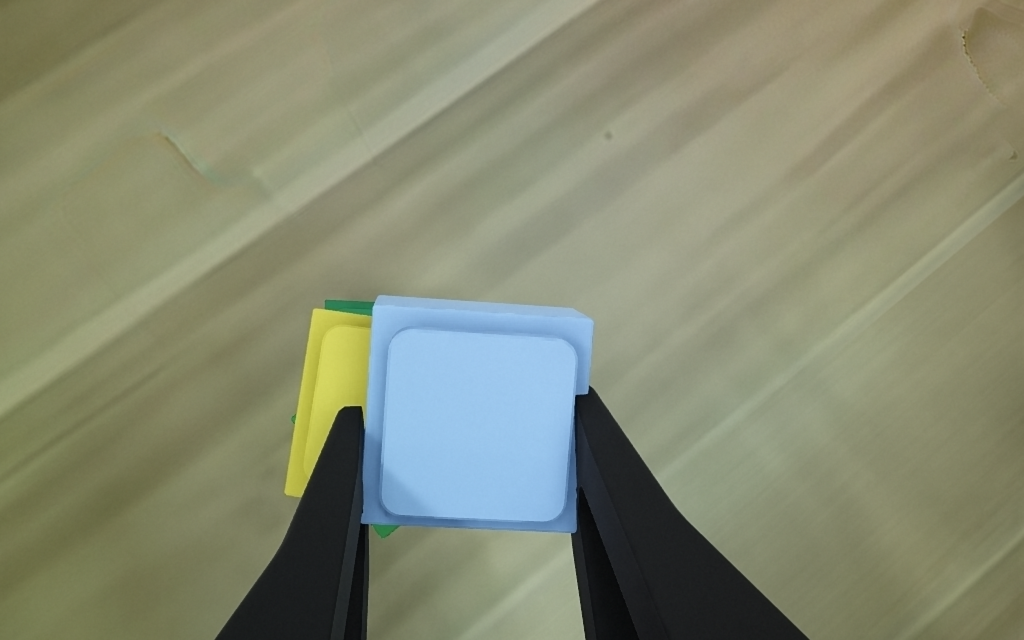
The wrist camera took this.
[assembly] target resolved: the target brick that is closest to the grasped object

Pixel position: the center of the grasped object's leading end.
(469, 398)
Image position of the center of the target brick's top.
(393, 411)
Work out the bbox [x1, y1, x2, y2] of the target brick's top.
[299, 320, 483, 502]
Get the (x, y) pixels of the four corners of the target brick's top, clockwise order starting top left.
(324, 320), (483, 343), (462, 502), (299, 482)
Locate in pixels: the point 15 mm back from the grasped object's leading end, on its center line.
(475, 416)
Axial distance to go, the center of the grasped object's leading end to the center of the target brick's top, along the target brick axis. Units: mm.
Can't tell exactly from nearly end-on: probably 0 to 9 mm. A side view would help.
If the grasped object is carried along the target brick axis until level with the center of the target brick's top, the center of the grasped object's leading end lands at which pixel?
(466, 400)
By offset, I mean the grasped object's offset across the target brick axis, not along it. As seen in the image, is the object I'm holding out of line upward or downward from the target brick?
upward
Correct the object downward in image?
Yes
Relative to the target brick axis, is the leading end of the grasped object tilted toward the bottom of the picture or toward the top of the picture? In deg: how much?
13° up
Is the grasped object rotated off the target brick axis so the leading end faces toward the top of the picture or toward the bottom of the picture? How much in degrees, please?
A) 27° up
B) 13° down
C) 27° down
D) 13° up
D
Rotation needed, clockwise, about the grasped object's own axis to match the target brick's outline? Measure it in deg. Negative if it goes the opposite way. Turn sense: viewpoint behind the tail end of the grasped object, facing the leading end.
4
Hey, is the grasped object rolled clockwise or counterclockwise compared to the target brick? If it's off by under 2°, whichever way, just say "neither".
counterclockwise
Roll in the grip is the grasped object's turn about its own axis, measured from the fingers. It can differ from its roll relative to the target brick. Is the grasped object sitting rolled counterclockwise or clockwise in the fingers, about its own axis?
clockwise
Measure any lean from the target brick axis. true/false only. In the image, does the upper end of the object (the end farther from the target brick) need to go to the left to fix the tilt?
false
